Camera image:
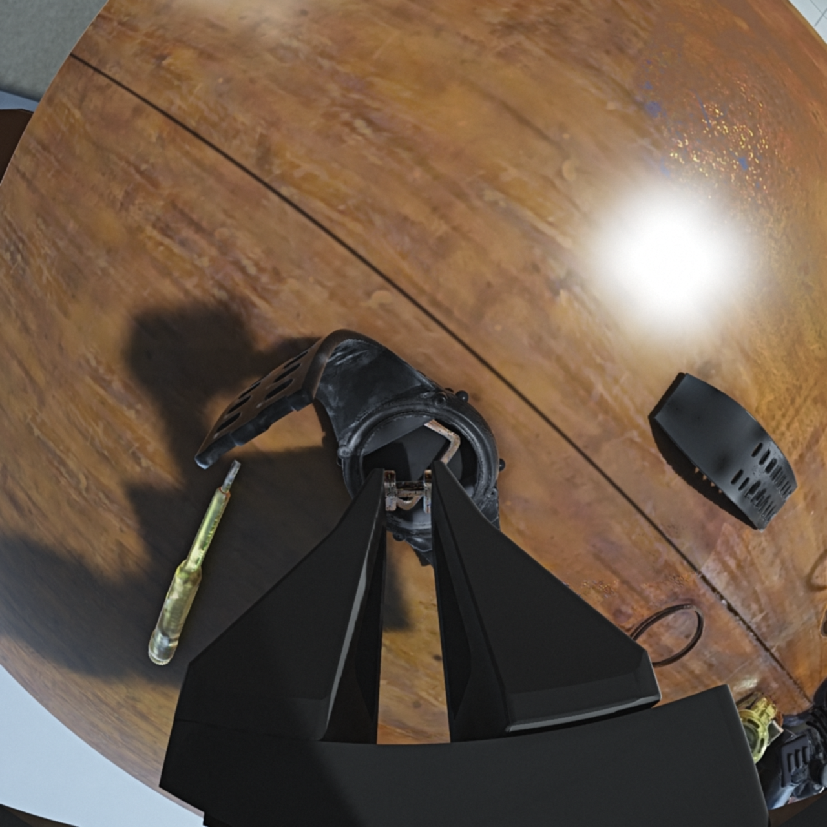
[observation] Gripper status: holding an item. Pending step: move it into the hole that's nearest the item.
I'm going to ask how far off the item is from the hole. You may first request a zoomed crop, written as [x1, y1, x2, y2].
[330, 350, 540, 560]
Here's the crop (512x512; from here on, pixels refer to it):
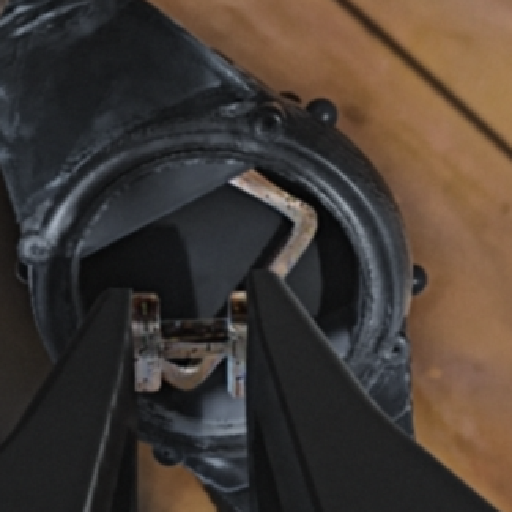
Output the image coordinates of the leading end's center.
[193, 334]
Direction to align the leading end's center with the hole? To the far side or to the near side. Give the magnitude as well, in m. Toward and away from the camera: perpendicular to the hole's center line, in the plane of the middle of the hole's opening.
0.0000 m
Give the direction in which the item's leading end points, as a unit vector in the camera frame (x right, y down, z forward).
[-0.01, -0.59, 0.81]
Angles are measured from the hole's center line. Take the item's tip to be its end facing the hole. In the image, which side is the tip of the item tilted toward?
Left
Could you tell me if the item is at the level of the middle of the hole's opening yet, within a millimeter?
No
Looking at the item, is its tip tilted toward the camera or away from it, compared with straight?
toward
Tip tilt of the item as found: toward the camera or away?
As found, the tip is tilted 18° toward the camera.
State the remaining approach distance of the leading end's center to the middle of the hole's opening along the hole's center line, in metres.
0.0095 m
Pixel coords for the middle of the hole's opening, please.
[214, 302]
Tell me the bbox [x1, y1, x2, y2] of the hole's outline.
[68, 159, 364, 430]
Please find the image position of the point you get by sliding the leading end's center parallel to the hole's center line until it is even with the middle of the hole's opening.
[201, 300]
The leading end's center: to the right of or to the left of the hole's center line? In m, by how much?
Left, 0.0016 m
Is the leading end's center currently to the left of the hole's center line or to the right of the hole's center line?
Left
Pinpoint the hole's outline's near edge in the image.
[242, 161]
